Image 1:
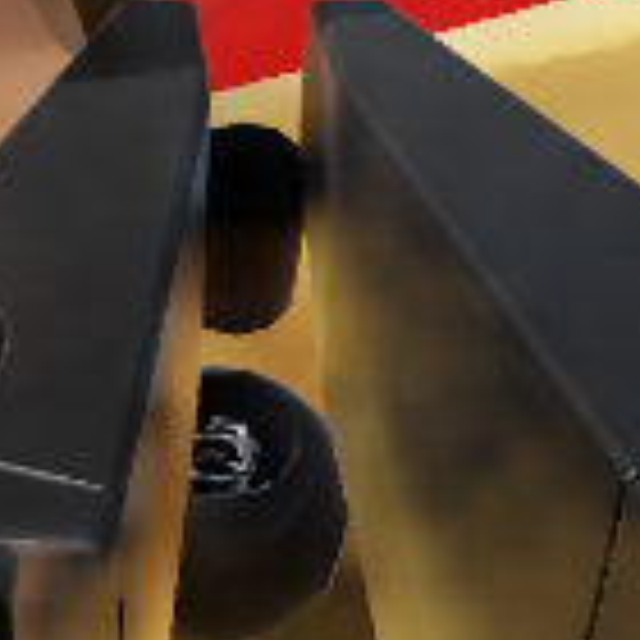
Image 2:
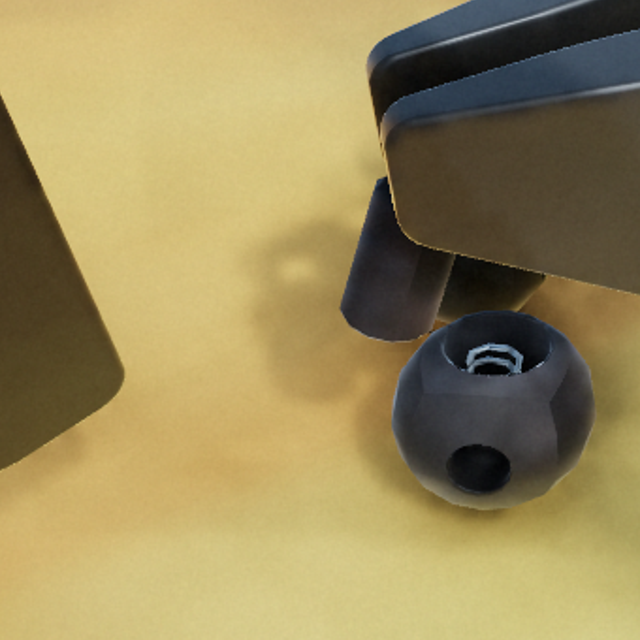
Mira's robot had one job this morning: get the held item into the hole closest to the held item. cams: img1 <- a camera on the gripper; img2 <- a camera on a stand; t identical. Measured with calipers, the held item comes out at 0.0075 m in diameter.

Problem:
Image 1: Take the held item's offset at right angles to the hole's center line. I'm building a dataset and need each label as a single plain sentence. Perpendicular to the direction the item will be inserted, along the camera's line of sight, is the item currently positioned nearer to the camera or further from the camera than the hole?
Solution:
It is positioned further from the camera.
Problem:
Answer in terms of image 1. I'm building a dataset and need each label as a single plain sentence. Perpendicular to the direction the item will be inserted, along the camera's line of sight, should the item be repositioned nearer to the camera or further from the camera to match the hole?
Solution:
It should be repositioned nearer to the camera.
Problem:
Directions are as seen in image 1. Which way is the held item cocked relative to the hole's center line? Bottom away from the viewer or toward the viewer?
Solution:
away
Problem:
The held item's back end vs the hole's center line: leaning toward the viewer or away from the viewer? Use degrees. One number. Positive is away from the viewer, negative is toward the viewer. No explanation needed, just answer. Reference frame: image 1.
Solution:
-13.9
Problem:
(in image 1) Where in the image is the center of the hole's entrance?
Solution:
(221, 432)
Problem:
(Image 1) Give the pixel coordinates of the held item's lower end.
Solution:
(233, 286)
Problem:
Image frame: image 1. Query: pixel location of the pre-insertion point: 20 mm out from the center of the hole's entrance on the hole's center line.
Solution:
(254, 187)
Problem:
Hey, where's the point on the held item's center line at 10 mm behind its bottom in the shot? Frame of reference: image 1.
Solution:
(243, 197)
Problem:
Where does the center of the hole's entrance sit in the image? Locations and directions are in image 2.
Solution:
(498, 343)
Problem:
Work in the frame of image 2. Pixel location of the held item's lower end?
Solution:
(386, 317)
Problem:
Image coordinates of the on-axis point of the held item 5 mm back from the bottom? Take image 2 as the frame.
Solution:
(401, 269)
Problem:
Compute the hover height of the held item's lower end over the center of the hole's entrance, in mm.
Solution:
3.3 mm
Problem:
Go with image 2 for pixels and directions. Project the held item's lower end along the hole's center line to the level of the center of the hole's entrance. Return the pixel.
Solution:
(387, 349)
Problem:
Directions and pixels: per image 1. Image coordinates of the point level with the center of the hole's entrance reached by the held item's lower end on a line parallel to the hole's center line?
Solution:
(228, 323)
